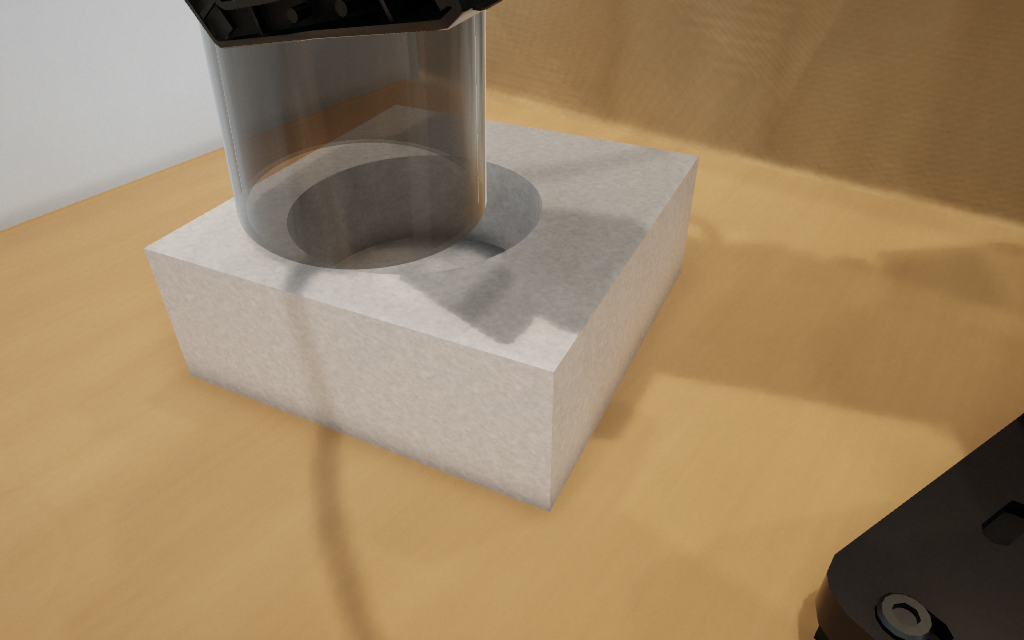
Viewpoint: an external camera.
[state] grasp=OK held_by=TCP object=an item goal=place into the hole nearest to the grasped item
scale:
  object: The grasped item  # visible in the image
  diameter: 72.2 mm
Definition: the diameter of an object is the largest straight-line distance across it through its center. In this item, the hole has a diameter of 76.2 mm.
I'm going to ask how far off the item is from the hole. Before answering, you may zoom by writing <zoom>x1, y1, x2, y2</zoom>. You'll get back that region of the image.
<zoom>90, 0, 640, 550</zoom>
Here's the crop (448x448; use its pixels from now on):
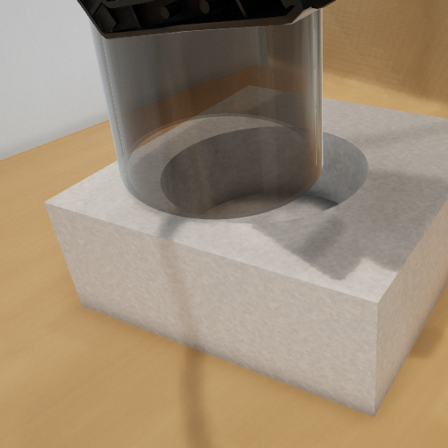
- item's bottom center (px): x=224, y=159
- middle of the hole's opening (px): x=265, y=168
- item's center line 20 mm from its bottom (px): x=219, y=109
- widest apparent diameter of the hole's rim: 209 px
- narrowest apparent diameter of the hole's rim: 95 px
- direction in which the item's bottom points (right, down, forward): [-0.05, 0.75, 0.66]
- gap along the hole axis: 4 mm
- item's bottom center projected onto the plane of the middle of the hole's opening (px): x=225, y=170

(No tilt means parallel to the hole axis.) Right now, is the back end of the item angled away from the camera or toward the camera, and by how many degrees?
Toward the camera, 5 degrees

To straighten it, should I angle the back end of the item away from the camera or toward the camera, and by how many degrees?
Away from the camera, 5 degrees

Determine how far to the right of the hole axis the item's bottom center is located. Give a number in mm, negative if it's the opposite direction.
-15

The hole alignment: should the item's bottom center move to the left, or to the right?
right

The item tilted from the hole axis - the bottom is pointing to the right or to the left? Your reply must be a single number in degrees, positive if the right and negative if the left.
-3
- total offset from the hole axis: 15 mm
